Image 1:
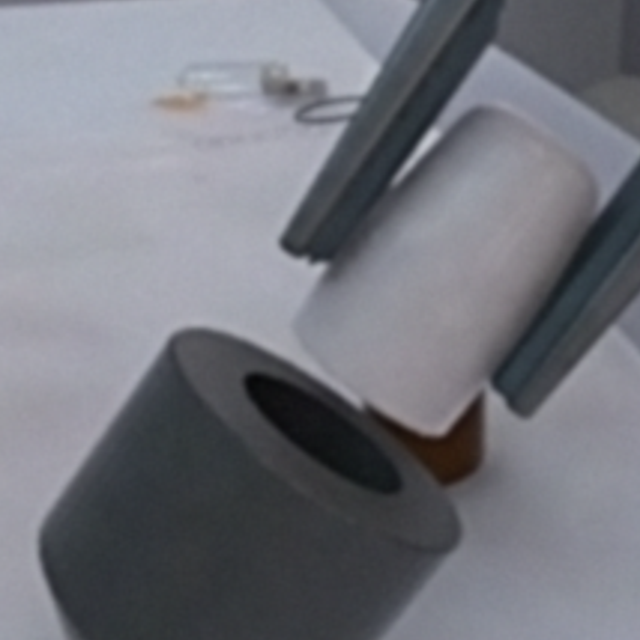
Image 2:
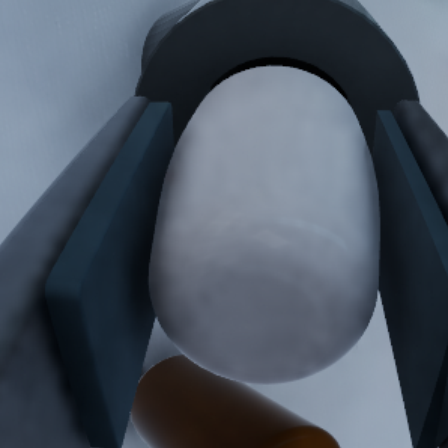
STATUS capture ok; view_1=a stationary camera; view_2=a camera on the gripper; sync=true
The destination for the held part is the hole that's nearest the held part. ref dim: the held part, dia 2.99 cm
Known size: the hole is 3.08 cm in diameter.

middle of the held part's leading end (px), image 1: x=368, y=375
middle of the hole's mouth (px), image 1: x=325, y=431
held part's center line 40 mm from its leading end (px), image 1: x=531, y=163
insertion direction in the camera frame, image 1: [-0.60, 0.78, 0.17]
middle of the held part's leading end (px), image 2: x=274, y=151
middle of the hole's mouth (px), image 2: x=276, y=136
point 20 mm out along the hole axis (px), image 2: x=273, y=185
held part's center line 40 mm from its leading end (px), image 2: x=262, y=296
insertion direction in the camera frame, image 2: [0.04, -0.40, 0.92]
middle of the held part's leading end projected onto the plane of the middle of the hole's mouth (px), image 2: x=276, y=126
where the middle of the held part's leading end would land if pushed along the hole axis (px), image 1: x=323, y=435
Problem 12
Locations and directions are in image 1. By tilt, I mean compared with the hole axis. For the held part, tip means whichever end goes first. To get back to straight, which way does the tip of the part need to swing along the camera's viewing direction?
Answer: Toward the camera
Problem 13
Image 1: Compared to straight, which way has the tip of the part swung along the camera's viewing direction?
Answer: Away from the camera
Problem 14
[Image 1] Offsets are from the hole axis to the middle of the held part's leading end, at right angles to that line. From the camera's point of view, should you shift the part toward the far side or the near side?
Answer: The far side
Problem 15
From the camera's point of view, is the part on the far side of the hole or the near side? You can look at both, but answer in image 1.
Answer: The near side
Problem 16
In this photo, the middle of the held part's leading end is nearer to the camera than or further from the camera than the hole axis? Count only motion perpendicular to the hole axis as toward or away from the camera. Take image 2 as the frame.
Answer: nearer
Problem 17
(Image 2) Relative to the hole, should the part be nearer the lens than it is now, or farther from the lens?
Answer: Farther
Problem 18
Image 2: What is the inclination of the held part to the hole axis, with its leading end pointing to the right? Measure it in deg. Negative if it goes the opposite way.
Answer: 0.7
